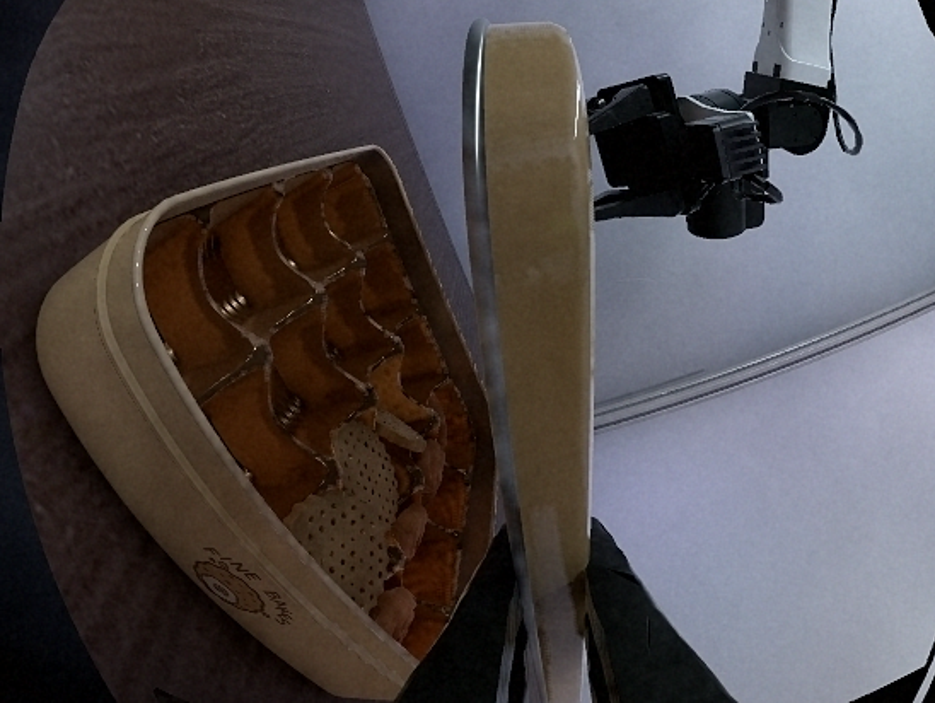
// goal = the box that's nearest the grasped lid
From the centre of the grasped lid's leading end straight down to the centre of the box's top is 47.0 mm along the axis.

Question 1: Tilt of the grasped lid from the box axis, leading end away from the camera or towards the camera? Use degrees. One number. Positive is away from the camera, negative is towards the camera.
-8
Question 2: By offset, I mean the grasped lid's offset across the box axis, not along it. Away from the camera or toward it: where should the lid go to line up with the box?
Away from it
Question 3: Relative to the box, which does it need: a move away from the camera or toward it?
away
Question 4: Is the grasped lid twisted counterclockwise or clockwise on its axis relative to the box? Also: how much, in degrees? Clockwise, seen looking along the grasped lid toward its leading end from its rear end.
4° counterclockwise
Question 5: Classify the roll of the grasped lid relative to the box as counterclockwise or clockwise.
Counterclockwise
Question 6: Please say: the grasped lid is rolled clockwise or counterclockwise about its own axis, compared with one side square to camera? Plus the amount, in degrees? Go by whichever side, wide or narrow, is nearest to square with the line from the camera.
32° counterclockwise
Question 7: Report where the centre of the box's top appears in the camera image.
(409, 387)
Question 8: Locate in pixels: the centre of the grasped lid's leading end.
(519, 355)
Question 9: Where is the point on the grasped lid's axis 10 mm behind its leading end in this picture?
(549, 353)
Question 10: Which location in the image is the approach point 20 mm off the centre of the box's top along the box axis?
(456, 374)
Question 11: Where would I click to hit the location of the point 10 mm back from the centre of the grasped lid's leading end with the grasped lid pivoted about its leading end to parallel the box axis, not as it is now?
(548, 346)
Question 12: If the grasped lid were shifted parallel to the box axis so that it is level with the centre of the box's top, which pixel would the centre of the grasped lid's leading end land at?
(396, 388)
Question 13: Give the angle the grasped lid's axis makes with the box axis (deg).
15
